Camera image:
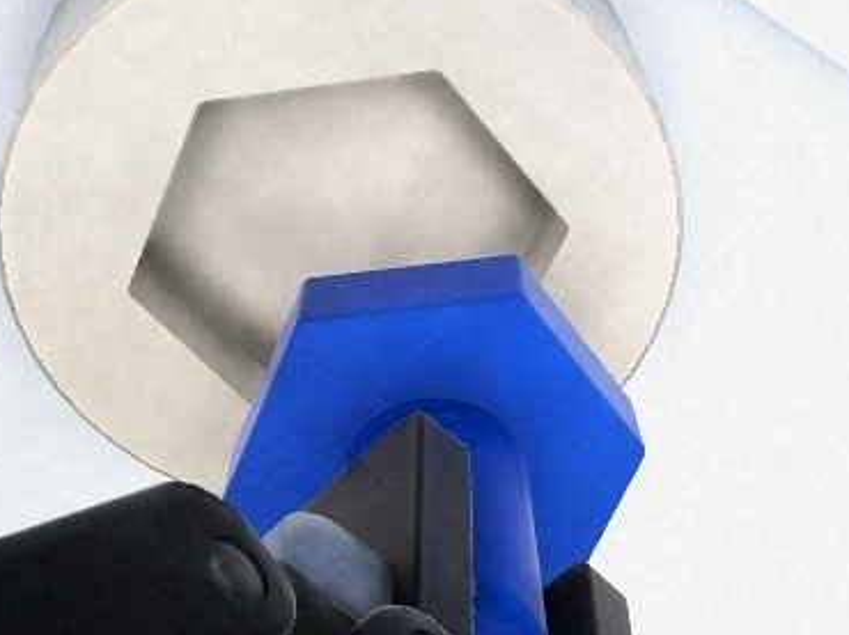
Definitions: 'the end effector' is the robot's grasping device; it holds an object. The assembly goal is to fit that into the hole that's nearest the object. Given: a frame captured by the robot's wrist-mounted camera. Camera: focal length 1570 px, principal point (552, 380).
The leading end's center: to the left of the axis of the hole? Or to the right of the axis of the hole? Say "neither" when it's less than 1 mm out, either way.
Right

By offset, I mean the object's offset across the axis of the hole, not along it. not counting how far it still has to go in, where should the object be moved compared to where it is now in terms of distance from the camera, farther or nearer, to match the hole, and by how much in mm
nearer, 16 mm

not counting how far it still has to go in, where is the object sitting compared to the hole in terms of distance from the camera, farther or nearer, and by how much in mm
farther, 16 mm

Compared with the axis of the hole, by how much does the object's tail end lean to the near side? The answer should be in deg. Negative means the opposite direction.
11

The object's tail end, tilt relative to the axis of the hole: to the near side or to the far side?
Near side

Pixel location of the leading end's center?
(433, 426)

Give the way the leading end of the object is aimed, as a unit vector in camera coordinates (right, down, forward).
[-0.08, -0.43, 0.90]

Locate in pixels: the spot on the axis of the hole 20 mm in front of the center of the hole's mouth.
(354, 346)

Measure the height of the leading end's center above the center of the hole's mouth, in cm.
1.6

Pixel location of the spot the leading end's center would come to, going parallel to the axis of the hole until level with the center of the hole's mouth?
(425, 354)
